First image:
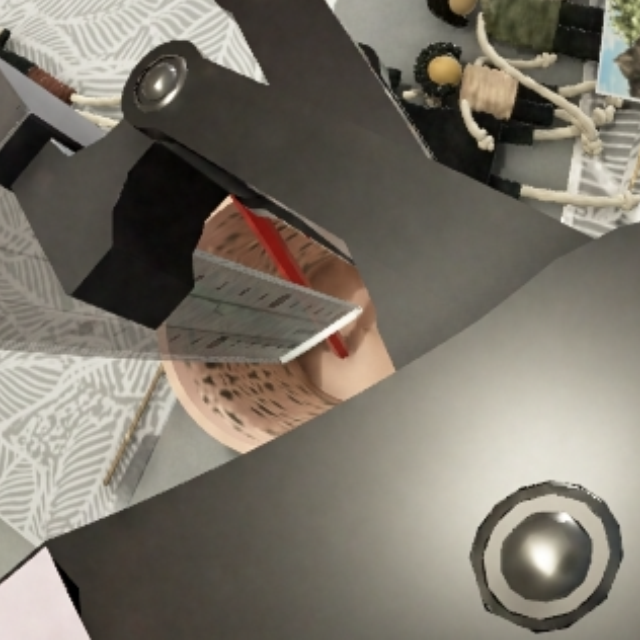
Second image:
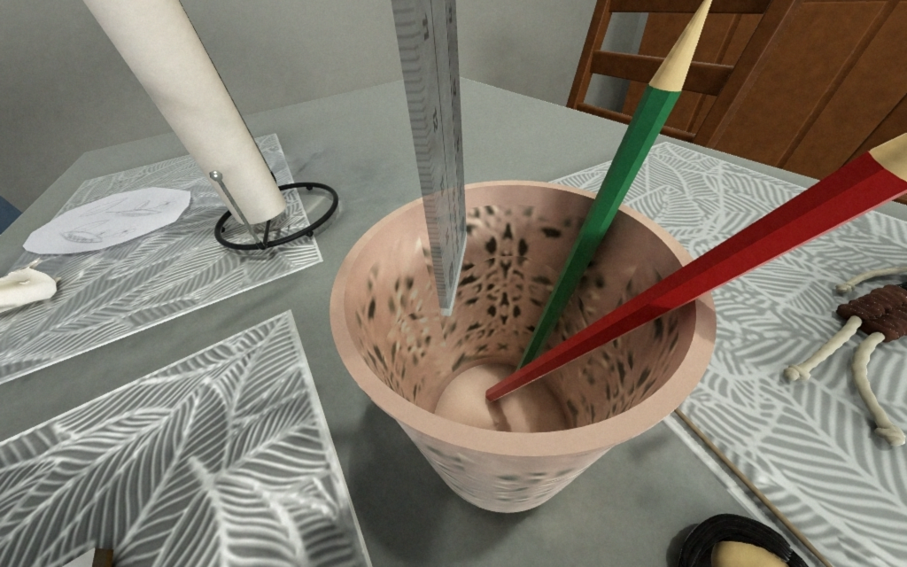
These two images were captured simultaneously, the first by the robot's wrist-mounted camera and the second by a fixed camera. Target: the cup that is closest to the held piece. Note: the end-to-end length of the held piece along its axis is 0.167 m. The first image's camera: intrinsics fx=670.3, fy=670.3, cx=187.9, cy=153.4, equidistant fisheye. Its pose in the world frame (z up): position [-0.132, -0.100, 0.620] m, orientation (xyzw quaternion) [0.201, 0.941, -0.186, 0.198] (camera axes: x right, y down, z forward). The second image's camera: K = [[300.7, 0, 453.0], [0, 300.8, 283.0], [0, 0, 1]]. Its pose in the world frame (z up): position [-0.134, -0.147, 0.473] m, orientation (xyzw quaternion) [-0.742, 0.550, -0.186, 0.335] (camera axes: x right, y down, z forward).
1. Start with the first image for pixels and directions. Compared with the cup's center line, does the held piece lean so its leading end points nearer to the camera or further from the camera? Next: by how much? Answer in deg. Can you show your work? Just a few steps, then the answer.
If it were straight, the held piece would be seen about 15° from end-on
It's seen about 16° from end-on
Its tail end leans 16 - 15 = 1° further from the camera, so its leading end points nearer to the camera
So: nearer, 1°
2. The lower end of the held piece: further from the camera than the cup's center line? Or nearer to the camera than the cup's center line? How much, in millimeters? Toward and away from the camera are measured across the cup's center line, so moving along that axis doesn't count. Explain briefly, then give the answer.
The first image: leading end at [323, 335], cup at [286, 316]
The second image: leading end at [456, 275], cup at [505, 262]
Let g be the gap along the axis, d the offset away from the first image's camera, and s the offset downward in the first image
s ≈ 4.7 mm
In the first image it looks -12.2 mm out along the axis: 0.32 g + 0.95 d - 0.03 s = -12.2
In the second image it looks -3.5 mm out along the axis: 0.75 g + 0.51 d + 0.43 s = -3.5
Solving: g = 1.6 mm, d = -13.2 mm
So: nearer, 13.2 mm
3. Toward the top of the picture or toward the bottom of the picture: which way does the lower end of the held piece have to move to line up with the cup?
up
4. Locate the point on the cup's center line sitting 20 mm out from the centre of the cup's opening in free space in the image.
[264, 312]
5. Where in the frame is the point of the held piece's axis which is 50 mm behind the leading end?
[264, 327]
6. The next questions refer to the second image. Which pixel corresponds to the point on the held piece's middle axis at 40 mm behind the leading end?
[440, 95]
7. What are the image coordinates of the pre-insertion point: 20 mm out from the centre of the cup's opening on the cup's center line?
[507, 195]
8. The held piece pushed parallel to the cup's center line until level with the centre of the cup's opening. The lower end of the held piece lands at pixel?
[456, 280]
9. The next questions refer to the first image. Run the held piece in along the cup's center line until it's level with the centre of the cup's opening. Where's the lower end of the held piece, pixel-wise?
[324, 336]
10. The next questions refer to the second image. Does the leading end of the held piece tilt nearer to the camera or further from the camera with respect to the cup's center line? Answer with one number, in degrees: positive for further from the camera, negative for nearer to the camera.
0
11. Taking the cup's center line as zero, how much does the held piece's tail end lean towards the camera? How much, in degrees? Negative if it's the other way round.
0
